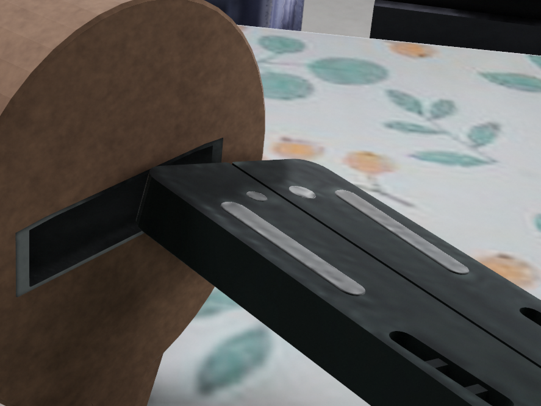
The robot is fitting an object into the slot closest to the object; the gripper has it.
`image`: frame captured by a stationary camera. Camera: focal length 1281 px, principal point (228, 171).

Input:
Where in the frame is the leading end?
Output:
(222, 186)

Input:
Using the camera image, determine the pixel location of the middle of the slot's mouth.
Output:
(126, 211)

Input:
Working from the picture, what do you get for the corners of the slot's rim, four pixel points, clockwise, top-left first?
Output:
(29, 228), (213, 143), (209, 197), (29, 287)

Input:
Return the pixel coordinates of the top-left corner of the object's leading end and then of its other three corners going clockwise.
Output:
(146, 166), (302, 158), (288, 203), (132, 217)

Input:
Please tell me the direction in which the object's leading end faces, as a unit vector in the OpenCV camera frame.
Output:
[-0.64, -0.43, 0.63]

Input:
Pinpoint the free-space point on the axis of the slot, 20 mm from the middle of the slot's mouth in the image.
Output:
(188, 242)

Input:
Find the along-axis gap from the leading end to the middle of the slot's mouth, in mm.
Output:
5.7 mm

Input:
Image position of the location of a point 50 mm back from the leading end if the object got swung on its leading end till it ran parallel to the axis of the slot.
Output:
(384, 262)

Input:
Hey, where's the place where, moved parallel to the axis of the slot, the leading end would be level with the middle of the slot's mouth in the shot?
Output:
(205, 178)

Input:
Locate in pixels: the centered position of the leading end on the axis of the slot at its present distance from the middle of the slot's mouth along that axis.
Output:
(143, 220)

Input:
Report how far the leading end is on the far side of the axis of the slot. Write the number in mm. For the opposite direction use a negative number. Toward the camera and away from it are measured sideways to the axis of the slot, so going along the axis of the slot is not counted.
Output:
24.3

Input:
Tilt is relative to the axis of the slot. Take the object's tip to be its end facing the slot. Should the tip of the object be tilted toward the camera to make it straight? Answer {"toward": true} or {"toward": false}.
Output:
{"toward": true}

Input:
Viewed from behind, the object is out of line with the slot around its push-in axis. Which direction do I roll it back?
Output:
Counterclockwise

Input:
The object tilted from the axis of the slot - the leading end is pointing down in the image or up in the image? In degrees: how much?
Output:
up, 7 deg

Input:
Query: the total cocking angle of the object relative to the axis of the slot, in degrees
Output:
10 deg
